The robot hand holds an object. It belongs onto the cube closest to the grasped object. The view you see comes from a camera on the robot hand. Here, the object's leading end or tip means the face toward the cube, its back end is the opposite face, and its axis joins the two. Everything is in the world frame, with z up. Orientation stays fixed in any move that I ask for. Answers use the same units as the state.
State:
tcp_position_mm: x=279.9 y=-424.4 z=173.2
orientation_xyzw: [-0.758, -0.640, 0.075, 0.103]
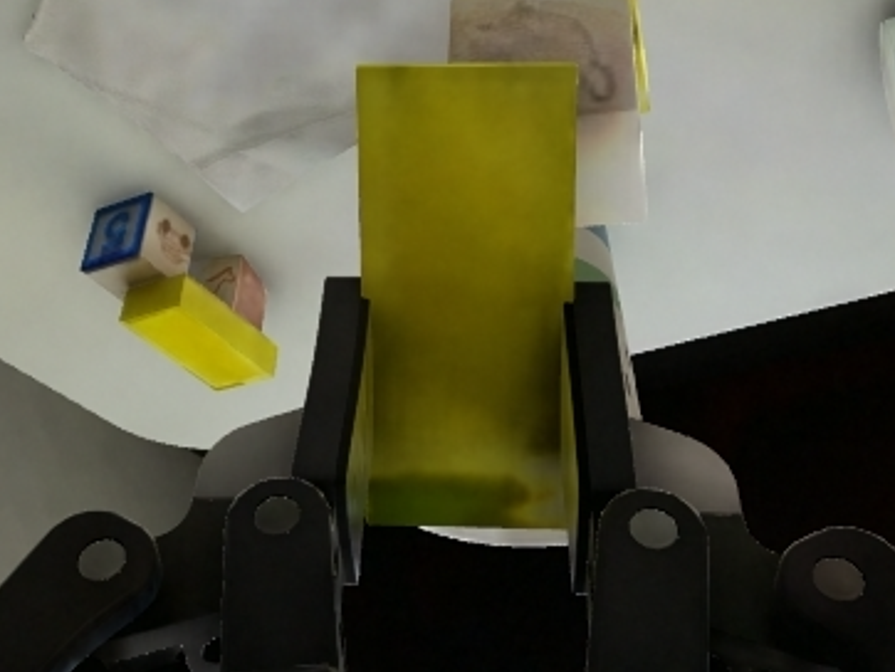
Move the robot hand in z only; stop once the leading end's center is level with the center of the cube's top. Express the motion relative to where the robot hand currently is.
x=0.0 y=0.0 z=-12.7

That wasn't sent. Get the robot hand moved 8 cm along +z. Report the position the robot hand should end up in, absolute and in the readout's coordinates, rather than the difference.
x=279.9 y=-424.4 z=253.2
